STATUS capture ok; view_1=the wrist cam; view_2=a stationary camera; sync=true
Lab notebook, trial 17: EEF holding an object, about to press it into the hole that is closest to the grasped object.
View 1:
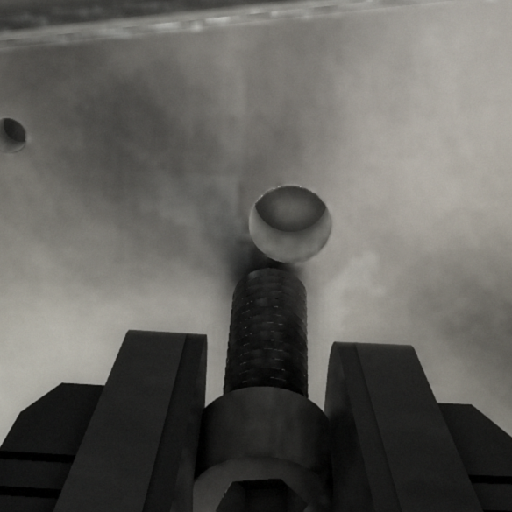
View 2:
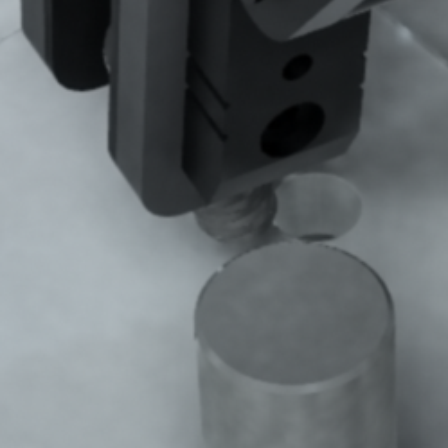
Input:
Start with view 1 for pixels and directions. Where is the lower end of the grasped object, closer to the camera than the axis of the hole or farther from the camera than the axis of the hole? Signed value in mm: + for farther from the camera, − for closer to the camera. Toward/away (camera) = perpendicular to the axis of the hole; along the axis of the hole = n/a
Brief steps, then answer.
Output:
View 1: leading end at x=269, y=296, hole at x=289, y=224
View 2: leading end at x=236, y=209, hole at x=315, y=206
Let g be the gap along the axis, d the offset away from view 1's camera, and s the offset to the right in view 1
s ≈ -1.8 mm
In view 1 it looks 8.0 mm out along the axis: 0.36 g + 0.93 d + 0.03 s = 8.0
In view 2 it looks -0.1 mm out along the axis: 0.67 g - 0.36 d - 0.65 s = -0.1
Solving: g = 2.3 mm, d = 7.8 mm
=> 7.8
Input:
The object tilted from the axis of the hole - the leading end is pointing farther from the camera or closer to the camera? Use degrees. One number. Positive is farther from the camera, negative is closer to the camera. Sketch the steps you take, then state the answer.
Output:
If it were straight, the object would be seen about 26° from end-on
It's seen about 38° from end-on
Its tail end leans 38 - 26 = 12° farther from the camera, so its leading end points closer to the camera
=> -12
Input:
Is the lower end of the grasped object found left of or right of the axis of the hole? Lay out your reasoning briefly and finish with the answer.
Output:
Leading end at x=269, y=296, hole at x=289, y=224
Gap along the axis ≈ 2.2 mm
Pushed straight in, it lands at x=270, y=287
Its miss has a component of 16.1 px left
Scale that way ≈ 8.92 px/mm
Offset = 16.1 / 8.92 = 1.8 mm
=> Left
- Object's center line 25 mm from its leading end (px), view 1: x=261, y=476
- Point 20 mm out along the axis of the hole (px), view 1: x=287, y=306
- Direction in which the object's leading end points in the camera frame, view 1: [0.02, -0.55, 0.84]
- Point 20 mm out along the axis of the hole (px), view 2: x=310, y=63
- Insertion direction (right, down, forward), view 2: [0.06, 0.72, 0.69]
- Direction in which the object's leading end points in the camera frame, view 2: [0.24, 0.62, 0.75]
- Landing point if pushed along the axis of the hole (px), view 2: x=237, y=225
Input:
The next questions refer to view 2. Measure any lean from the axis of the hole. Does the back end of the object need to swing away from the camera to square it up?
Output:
Yes
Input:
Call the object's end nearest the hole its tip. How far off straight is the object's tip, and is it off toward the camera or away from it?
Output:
7°, away from the camera
